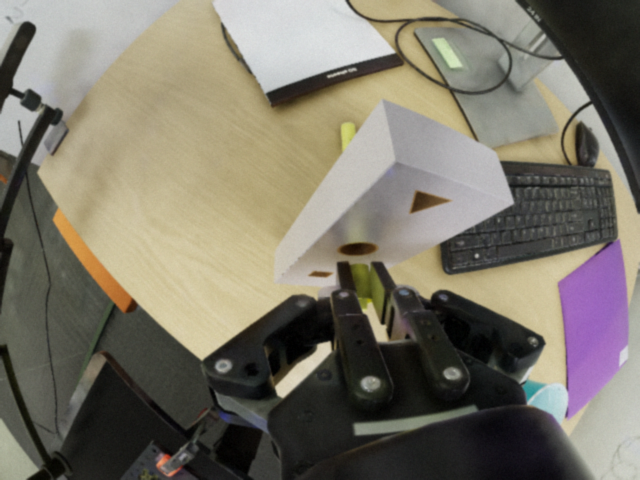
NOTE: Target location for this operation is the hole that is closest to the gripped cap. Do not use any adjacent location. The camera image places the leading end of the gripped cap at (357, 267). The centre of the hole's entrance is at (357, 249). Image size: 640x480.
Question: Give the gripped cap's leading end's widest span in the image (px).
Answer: 23 px

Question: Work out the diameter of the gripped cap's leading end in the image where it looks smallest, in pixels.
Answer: 8 px

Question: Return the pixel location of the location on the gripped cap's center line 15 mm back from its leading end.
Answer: (359, 290)

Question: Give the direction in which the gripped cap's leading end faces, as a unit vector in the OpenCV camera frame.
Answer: [-0.01, -0.89, 0.45]

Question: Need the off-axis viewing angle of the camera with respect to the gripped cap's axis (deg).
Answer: 69°

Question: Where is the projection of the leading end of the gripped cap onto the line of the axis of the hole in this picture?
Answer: (358, 260)

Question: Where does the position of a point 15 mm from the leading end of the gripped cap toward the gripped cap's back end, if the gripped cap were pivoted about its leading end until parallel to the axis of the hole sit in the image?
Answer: (358, 290)

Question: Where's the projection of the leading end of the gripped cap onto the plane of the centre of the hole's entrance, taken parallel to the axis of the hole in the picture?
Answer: (356, 257)

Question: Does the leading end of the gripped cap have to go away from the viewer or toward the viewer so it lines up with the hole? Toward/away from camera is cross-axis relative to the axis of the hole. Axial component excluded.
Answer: Toward

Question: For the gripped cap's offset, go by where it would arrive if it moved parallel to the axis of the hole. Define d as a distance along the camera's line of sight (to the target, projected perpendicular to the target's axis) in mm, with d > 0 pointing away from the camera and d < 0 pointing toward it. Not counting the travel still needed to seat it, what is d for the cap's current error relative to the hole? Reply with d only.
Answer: 15

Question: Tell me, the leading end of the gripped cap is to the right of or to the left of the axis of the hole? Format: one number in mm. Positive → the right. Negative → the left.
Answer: -1

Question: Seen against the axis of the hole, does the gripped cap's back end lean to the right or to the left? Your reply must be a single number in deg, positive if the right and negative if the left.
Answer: 1
